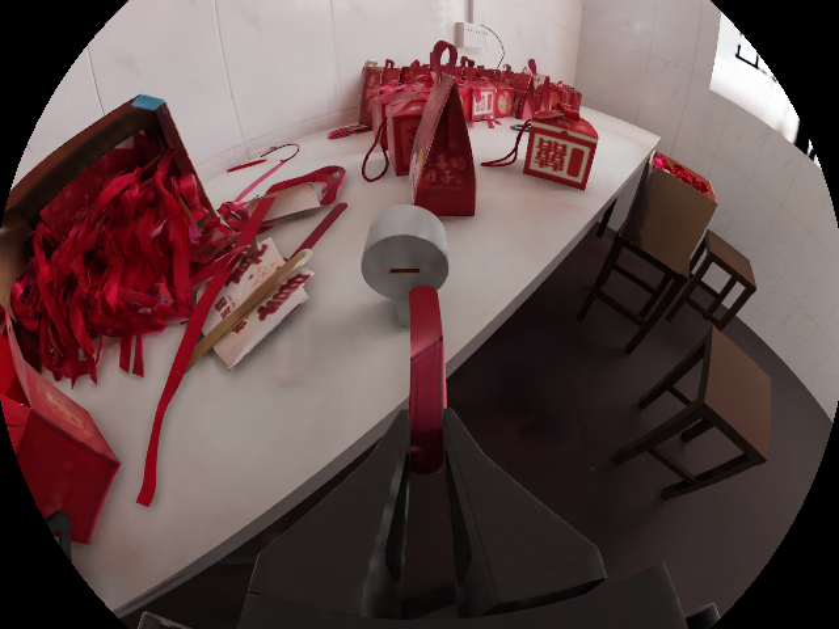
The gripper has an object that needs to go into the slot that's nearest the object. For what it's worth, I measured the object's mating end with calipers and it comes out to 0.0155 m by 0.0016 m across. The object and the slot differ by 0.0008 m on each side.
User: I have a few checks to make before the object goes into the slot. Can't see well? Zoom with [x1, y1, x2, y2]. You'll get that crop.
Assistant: [340, 240, 480, 380]
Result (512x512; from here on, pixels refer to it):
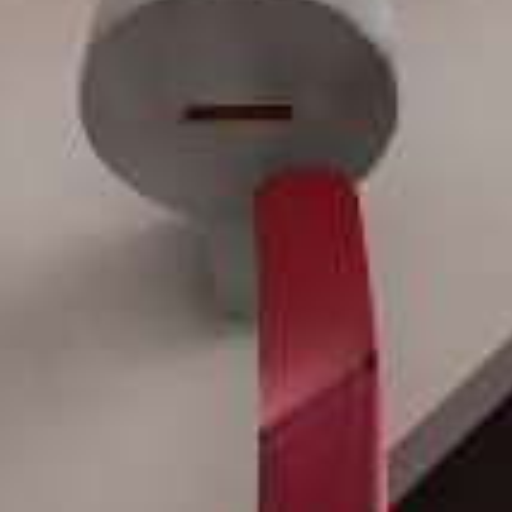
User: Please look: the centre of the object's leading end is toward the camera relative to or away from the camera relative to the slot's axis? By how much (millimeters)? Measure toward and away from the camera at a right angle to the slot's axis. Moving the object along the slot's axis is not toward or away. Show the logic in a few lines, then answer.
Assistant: Leading end at x=307, y=170, slot at x=237, y=113
Gap along the axis ≈ 11.7 mm
Pushed straight in, it lands at x=306, y=118
Its miss has a component of 2.9 px away from the camera
Scale that way ≈ 4.83 px/mm
Offset = 2.9 / 4.83 = 0.6 mm
Final answer: Away, 0.6 mm
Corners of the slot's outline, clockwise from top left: x=181, y=106, x=292, y=105, x=292, y=120, x=183, y=122
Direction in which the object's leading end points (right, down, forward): [0.00, -0.77, 0.64]
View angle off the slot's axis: 41 deg
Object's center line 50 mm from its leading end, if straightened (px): x=308, y=467
